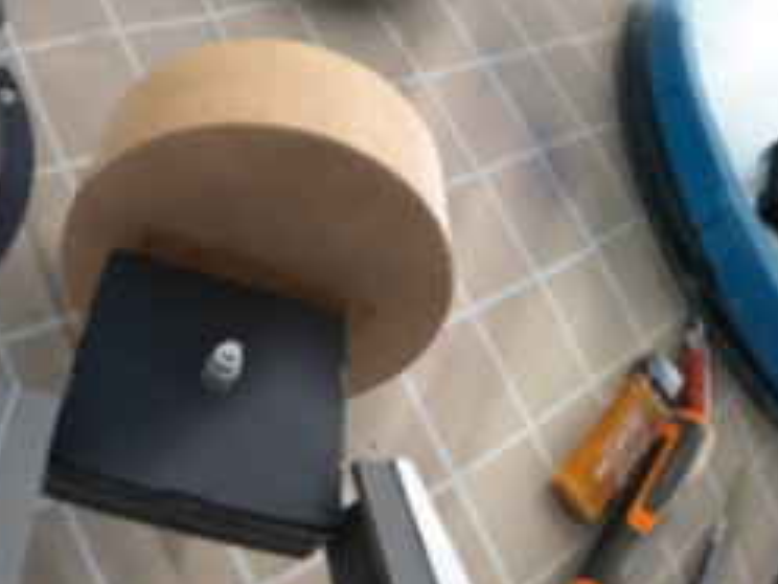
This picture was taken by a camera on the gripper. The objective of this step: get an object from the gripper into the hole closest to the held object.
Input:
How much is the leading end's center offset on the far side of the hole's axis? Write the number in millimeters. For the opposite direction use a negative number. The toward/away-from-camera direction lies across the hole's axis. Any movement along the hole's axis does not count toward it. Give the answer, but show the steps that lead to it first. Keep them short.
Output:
Leading end at (223, 298), hole at (253, 292)
Gap along the axis ≈ 6.9 mm
Pushed straight in, it lands at (226, 277)
Its miss has a component of 10.2 px nearer to the camera
Scale that way ≈ 2.99 px/mm
Offset = 10.2 / 2.99 = 3.4 mm
Final answer: -3.4
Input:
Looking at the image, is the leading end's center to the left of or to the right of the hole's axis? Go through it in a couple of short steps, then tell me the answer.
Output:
Leading end at (223, 298), hole at (253, 292)
Gap along the axis ≈ 6.9 mm
Pushed straight in, it lands at (226, 277)
Its miss has a component of 28.7 px to the left
Scale that way ≈ 4.24 px/mm
Offset = 28.7 / 4.24 = 6.8 mm
Final answer: left
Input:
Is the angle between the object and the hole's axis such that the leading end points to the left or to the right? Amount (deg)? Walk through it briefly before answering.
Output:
Leading end at (223, 298)
50 mm back along its center line: (191, 491)
If it were straight, that would be at (189, 486)
The difference has a component of 2.7 px to the right
At about 5.32 px/mm, that's 2.7 / 5.32 = 0.5 mm
Its tail end leans asin(0.5 / 50) = 1° that way, so its leading end points to the left
Final answer: 1° left
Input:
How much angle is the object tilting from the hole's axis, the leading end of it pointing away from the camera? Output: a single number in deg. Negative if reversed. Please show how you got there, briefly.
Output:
If it were straight, the object would be seen about 46° from end-on
It's seen about 48° from end-on
Its tail end leans 48 - 46 = 2° further from the camera, so its leading end points nearer to the camera
Final answer: -2
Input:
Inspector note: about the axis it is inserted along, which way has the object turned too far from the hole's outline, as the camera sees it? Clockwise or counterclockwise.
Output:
counterclockwise
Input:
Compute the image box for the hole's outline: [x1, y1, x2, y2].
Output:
[126, 223, 381, 351]
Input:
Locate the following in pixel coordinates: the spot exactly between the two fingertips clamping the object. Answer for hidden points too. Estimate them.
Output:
(197, 453)
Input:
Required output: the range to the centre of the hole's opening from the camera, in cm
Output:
19.1 cm
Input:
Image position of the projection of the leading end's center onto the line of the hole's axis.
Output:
(250, 313)
